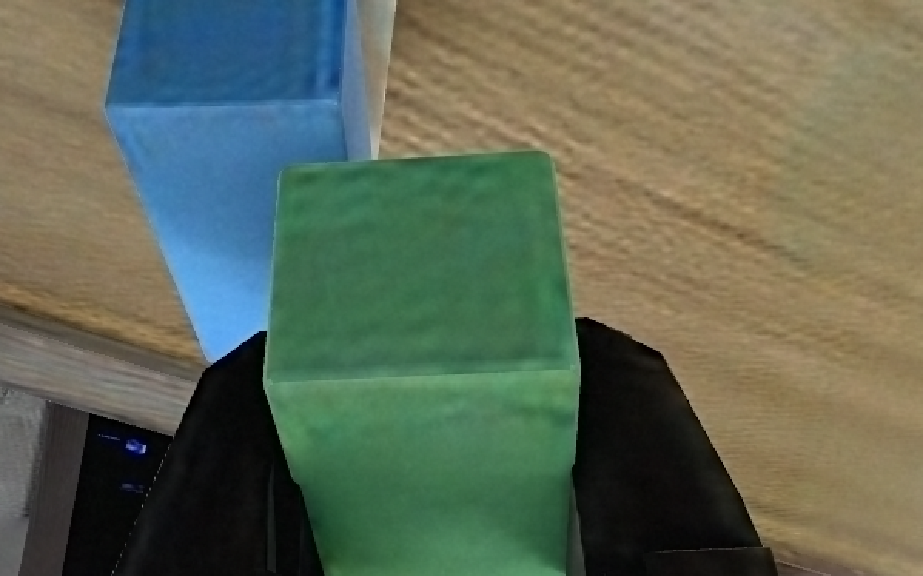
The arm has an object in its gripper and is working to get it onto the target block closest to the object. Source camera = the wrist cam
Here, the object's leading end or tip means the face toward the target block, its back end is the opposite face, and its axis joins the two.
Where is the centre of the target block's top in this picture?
(261, 254)

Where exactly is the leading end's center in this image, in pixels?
(431, 324)

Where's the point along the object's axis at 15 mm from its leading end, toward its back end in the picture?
(434, 423)

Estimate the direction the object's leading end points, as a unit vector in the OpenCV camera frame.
[0.00, -0.79, 0.61]

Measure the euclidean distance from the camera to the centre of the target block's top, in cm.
16.4 cm

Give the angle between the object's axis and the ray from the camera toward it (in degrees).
50.5

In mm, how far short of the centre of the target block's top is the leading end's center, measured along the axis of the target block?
16.1 mm

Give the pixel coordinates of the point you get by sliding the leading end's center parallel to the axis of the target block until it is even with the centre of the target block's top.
(432, 222)

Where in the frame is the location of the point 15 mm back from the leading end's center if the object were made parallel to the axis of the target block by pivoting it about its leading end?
(430, 431)

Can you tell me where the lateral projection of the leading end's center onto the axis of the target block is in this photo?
(251, 353)

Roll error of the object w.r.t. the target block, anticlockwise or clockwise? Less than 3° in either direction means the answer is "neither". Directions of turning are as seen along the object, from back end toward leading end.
neither

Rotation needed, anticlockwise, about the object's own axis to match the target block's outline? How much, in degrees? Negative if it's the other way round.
-0.7

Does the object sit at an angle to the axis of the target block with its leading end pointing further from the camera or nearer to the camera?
further

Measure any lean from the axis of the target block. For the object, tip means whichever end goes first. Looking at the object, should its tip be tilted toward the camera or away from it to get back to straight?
toward

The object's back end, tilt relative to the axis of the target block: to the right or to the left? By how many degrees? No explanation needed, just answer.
1.2° right

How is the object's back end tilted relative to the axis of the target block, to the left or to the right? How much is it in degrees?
1.2° right

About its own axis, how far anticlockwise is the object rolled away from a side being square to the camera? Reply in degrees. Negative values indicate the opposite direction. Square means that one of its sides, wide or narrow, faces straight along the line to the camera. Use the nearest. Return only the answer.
2.4

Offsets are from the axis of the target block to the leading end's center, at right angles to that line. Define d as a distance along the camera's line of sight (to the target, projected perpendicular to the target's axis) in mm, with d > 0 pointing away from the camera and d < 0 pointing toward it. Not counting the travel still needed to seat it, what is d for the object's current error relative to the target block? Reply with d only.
-9.3

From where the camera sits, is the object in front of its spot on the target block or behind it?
in front
